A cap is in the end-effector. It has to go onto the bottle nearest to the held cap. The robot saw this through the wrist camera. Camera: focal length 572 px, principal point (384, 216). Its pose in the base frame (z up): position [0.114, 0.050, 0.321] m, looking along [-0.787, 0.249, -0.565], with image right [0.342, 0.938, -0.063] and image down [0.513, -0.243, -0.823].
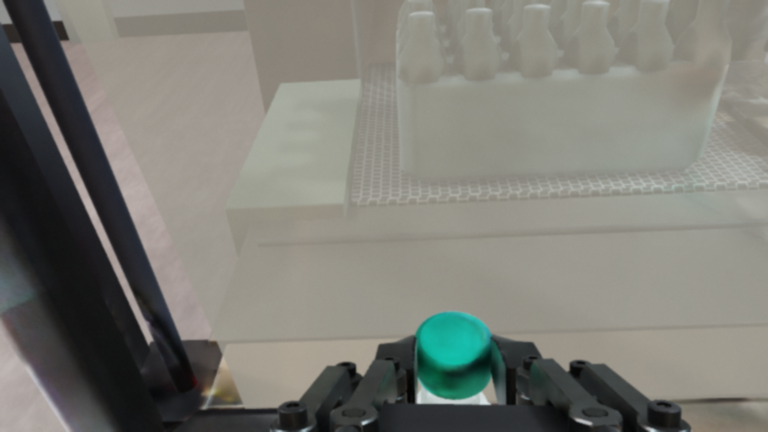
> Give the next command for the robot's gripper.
Tilt the cap's top 2° farther from the camera, pivoting on its bottom. Then slide it straight on.
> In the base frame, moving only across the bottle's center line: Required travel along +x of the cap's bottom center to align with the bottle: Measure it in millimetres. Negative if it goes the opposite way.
-0.1
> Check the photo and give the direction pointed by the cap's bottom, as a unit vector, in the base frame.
[-0.03, 0.01, -1.00]
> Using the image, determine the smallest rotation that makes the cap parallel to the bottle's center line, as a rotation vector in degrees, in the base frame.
[-1, -2, 0]
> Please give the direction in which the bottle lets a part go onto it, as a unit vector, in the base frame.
[0.00, 0.00, -1.00]
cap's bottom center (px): (453, 367)
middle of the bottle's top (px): (450, 383)
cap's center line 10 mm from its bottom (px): (453, 351)
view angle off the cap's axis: 39°
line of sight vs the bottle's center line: 39°
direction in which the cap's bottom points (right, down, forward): [0.07, 0.80, 0.59]
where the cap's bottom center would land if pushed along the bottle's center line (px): (453, 382)
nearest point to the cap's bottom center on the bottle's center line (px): (451, 368)
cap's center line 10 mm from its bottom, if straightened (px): (453, 350)
